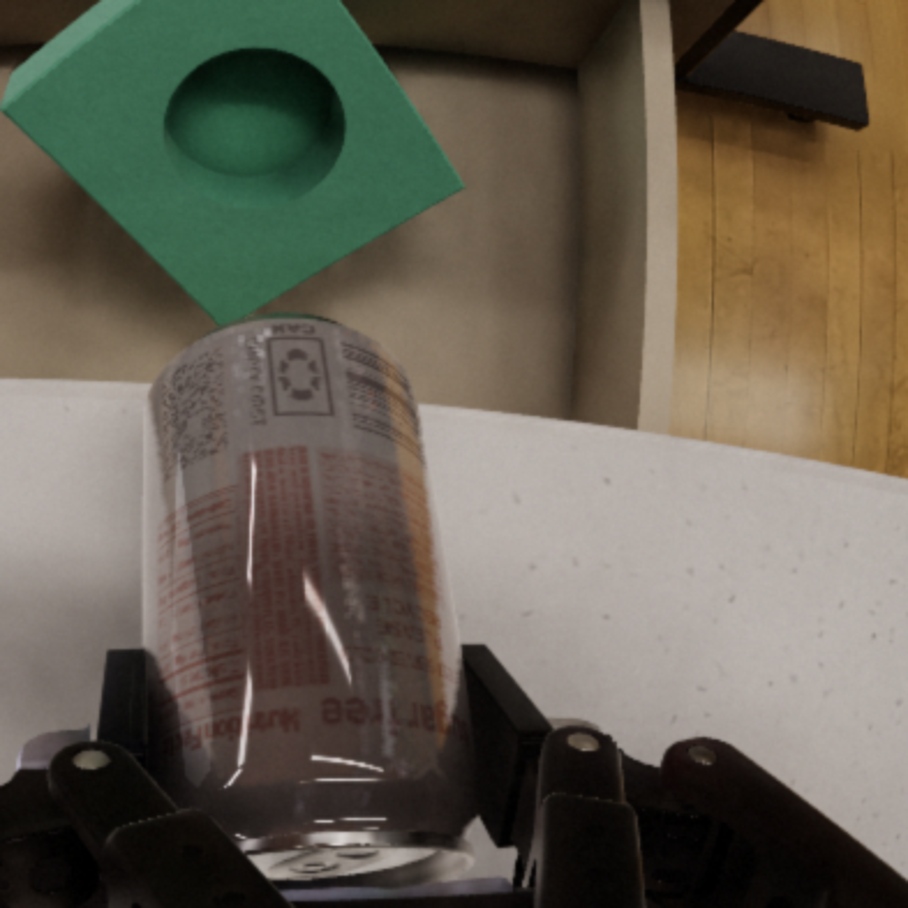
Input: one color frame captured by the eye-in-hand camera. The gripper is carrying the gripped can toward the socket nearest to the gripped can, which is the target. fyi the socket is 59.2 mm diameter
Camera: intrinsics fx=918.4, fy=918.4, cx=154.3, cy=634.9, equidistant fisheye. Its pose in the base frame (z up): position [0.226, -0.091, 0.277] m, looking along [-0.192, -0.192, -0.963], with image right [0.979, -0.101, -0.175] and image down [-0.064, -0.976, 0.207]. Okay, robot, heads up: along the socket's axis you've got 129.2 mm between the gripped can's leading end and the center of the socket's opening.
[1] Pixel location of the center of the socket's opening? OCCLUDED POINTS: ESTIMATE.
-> (255, 130)
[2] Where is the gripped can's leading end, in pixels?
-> (277, 385)
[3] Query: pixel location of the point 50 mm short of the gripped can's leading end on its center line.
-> (296, 588)
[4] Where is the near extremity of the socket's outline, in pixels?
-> (234, 49)
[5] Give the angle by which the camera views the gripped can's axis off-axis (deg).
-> 50°
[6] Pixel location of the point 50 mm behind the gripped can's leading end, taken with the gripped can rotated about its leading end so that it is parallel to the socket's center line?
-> (307, 560)
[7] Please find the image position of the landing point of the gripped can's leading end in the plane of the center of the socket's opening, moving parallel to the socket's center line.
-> (228, 144)
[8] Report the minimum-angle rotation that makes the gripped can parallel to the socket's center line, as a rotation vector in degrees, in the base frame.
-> [-10, 2, 3]
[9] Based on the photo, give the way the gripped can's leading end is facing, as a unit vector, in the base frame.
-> [-0.03, 0.80, -0.59]
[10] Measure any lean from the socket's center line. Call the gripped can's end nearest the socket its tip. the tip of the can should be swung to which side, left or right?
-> left
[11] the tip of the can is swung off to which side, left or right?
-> right
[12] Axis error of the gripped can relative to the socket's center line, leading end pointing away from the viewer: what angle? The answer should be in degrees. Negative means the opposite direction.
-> -10
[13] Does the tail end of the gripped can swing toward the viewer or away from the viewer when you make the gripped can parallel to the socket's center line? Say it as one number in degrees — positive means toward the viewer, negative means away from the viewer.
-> +10
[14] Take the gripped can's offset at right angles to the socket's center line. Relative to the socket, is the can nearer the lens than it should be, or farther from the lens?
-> Farther
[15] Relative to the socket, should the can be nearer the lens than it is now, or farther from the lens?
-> Nearer
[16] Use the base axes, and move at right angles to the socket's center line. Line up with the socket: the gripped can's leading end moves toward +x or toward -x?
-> +x
